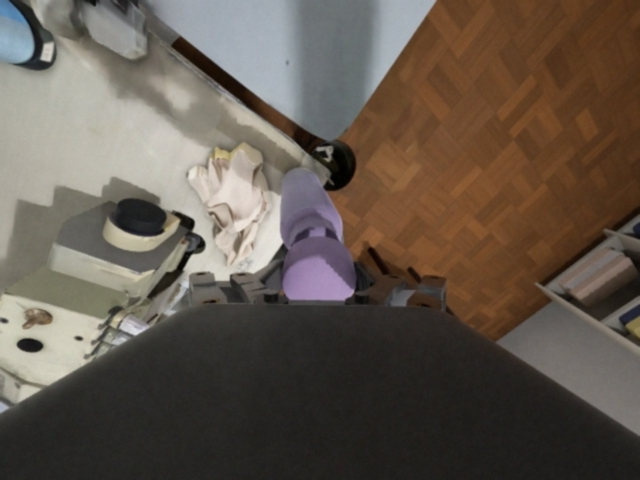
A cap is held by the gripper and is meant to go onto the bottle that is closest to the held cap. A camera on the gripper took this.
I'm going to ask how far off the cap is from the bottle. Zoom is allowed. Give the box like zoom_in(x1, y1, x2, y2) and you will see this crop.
zoom_in(280, 220, 380, 320)
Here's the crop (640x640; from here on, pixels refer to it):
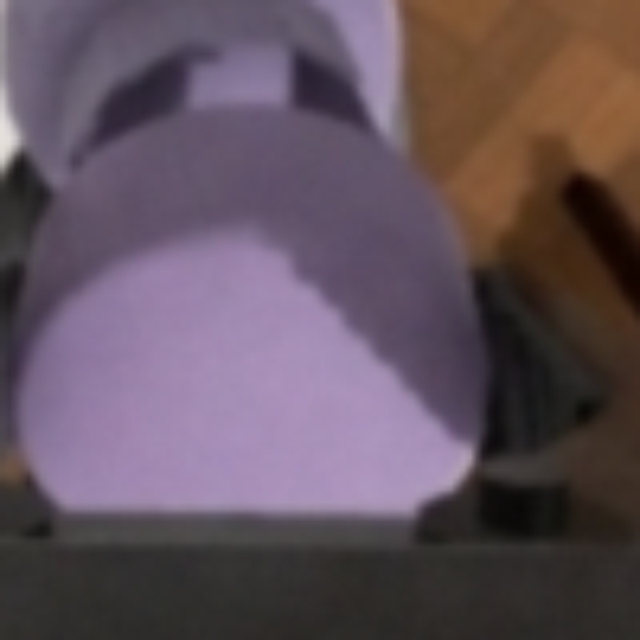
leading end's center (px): [247, 282]
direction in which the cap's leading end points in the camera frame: [0.00, -0.53, 0.85]
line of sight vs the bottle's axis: 31 degrees
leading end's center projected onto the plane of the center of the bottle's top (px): [221, 174]
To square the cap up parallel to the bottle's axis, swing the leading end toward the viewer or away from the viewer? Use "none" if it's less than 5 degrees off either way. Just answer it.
none
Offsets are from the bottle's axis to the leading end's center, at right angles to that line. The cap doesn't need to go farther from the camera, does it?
Yes, it does.
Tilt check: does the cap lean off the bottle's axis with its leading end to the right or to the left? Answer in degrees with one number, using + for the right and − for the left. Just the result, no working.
9
